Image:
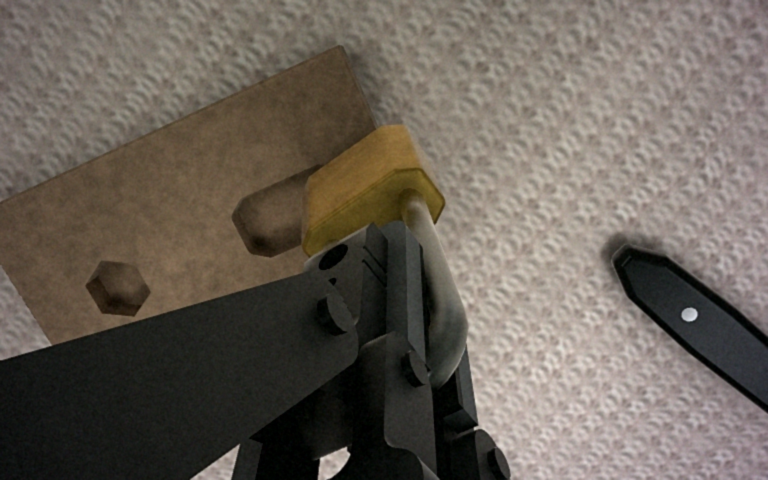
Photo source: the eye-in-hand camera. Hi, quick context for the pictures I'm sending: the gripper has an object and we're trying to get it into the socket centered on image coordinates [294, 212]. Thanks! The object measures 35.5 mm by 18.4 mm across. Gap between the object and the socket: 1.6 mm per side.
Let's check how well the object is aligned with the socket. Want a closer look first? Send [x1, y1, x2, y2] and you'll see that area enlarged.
[130, 0, 550, 420]
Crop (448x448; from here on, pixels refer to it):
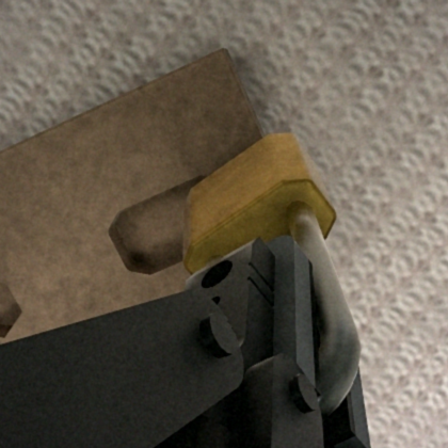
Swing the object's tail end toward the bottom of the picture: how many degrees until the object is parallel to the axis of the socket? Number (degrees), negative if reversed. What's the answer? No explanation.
-13
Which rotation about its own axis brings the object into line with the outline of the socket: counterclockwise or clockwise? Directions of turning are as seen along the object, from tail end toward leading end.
clockwise
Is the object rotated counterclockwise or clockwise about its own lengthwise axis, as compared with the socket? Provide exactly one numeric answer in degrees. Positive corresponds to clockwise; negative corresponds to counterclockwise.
-12
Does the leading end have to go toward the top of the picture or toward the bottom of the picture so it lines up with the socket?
down
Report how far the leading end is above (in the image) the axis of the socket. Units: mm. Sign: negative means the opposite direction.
15.5
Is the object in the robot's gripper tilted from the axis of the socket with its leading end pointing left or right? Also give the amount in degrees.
5 deg left
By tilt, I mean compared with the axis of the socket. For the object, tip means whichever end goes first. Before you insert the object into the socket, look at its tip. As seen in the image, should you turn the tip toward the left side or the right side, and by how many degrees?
The right side, 5 degrees
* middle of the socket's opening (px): (174, 226)
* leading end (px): (249, 186)
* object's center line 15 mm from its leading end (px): (253, 210)
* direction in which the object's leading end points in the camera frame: [-0.10, -0.49, 0.87]
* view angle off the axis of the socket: 15 deg
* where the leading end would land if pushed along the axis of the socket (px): (250, 174)
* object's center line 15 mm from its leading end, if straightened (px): (247, 197)
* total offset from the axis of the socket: 27.5 mm
